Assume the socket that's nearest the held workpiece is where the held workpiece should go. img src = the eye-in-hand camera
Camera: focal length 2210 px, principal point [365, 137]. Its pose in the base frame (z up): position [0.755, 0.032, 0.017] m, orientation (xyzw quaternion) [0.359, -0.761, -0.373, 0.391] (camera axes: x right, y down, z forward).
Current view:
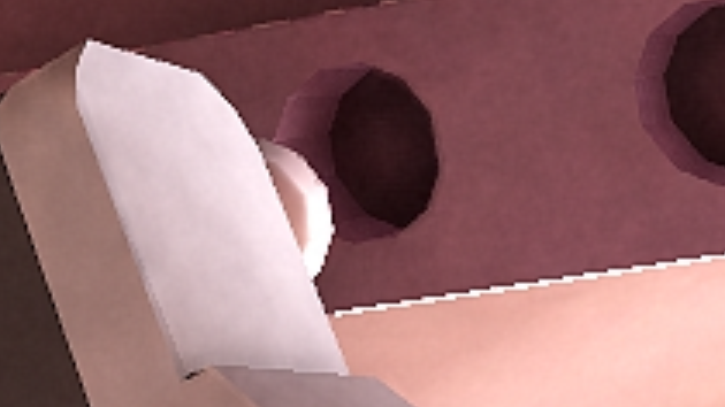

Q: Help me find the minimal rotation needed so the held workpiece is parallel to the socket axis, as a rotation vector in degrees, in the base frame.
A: [1, -1, -3]
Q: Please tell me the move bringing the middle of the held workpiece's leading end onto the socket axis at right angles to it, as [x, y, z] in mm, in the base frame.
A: [0.8, -4.4, -2.4]
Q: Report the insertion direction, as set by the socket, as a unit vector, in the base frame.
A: [-0.94, 0.02, -0.34]
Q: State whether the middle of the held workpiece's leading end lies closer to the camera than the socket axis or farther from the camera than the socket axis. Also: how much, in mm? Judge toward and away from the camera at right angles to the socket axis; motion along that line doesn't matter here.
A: 3 mm farther
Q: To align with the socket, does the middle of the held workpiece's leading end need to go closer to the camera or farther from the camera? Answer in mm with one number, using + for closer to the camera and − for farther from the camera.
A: 3
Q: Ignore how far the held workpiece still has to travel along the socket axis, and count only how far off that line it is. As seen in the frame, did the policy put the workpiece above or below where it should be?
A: Below
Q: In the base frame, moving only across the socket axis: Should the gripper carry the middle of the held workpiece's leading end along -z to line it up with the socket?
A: Yes
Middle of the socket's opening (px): [356, 153]
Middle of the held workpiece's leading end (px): [258, 221]
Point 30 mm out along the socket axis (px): [226, 174]
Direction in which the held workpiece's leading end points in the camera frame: [0.34, -0.04, 0.94]
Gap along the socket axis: 16 mm
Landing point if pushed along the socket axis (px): [325, 206]
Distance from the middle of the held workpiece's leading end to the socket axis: 5 mm
